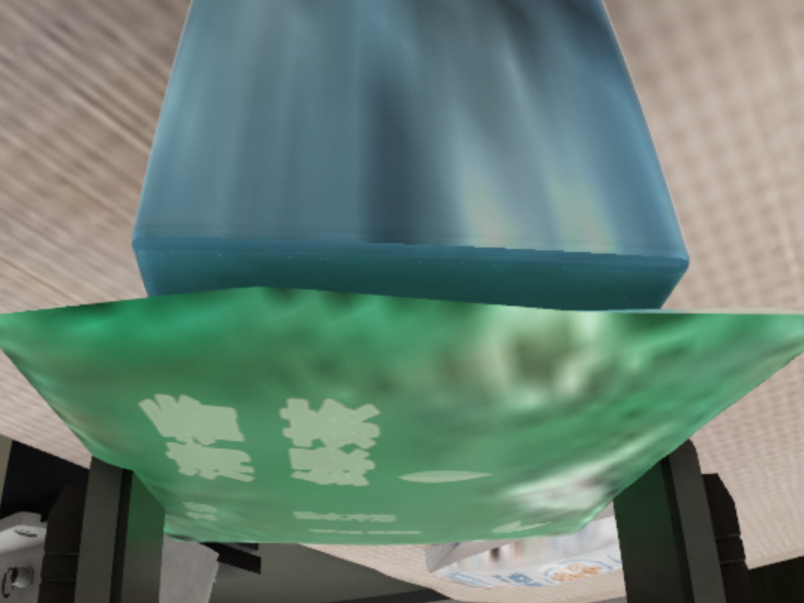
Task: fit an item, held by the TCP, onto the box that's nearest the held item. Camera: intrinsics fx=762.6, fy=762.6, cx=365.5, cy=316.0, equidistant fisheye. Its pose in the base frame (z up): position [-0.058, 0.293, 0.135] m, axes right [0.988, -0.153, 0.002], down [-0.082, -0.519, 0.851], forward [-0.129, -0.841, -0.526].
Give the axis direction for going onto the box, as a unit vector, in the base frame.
[0.00, 0.00, -1.00]
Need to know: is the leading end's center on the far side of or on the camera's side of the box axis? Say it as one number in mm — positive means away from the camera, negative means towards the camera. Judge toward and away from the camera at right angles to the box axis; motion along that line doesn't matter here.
-5.0
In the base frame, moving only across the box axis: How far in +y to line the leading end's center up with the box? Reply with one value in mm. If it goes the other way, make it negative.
-5.0
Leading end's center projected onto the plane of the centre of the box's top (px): (391, 388)
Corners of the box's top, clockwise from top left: (124, 242), (697, 264), (535, 485), (208, 480)
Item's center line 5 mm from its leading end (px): (393, 482)
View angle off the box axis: 64.8 degrees
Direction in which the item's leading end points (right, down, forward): [-0.02, -0.87, 0.49]
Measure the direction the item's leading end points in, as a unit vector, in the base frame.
[-0.01, 0.04, -1.00]
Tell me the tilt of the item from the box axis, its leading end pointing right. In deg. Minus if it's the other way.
-0.9
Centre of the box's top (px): (392, 402)
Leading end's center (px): (392, 450)
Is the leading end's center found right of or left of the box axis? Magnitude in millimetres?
0.1 mm left
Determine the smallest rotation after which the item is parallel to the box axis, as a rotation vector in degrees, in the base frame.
[-3, -1, 0]
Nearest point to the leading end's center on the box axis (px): (393, 462)
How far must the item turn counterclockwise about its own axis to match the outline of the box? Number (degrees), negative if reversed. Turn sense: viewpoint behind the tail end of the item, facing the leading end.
0.1
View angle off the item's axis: 70.8 degrees
